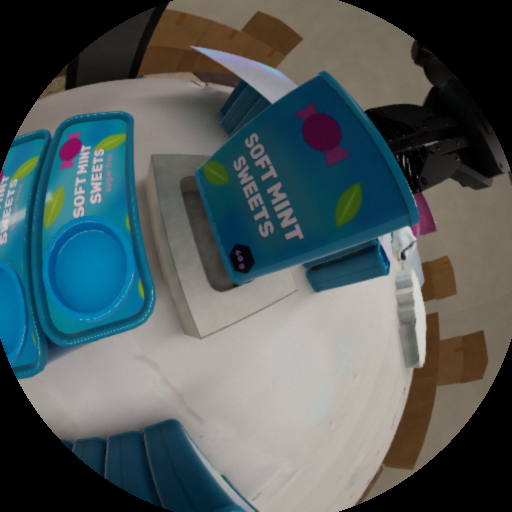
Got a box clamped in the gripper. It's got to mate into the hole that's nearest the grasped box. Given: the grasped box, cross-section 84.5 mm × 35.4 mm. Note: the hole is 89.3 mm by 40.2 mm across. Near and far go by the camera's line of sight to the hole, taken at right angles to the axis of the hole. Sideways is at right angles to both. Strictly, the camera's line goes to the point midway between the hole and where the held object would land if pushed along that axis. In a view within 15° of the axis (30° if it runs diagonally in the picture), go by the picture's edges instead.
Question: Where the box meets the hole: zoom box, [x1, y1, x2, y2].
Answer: [100, 0, 410, 310]
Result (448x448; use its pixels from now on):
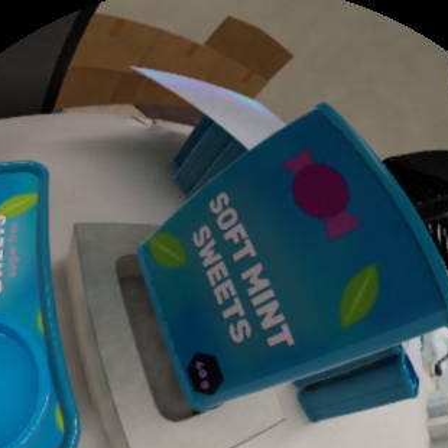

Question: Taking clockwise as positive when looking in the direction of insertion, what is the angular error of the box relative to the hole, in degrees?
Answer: -2.6°

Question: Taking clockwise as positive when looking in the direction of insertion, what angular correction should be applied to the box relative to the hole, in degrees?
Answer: 2.6°

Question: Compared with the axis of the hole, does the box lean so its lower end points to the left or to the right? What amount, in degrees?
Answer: Left, 9.3°

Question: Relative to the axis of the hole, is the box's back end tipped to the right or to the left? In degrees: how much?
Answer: Right, 9.3°

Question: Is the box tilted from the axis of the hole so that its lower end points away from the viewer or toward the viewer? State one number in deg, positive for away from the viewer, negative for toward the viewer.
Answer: -10.0

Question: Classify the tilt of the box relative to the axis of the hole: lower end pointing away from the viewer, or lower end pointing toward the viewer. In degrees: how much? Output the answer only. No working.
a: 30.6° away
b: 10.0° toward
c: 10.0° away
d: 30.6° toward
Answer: b

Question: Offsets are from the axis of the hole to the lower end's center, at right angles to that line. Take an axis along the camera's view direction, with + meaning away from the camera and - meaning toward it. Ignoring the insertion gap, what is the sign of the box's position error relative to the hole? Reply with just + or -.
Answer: +

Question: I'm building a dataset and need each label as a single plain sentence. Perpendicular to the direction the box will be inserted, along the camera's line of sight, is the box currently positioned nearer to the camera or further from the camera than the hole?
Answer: It is positioned further from the camera.

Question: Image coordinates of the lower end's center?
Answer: (186, 318)

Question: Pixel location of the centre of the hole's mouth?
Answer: (169, 326)

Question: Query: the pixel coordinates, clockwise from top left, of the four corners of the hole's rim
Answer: (111, 254), (178, 254), (233, 401), (163, 427)

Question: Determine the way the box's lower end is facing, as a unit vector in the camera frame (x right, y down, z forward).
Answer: [-0.73, 0.30, 0.61]

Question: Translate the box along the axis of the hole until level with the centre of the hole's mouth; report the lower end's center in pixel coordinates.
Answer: (178, 327)
